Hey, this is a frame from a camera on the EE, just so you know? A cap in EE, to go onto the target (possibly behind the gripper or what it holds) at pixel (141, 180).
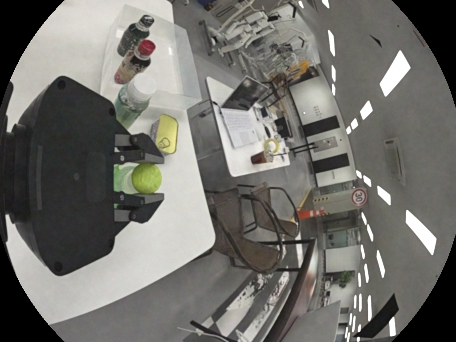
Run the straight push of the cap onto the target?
No. Swing the cap's rear end 20° away from the camera, pivoting on its leading end. Then push it straight on.
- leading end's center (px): (145, 178)
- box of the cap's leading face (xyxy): [130, 163, 160, 194]
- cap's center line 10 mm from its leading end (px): (146, 178)
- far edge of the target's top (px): (151, 176)
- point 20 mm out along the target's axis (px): (149, 177)
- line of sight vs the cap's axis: 7°

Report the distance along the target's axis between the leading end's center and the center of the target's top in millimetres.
Hard to tell from this far: probably 8 to 27 mm. A closer look would help.
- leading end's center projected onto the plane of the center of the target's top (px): (141, 180)
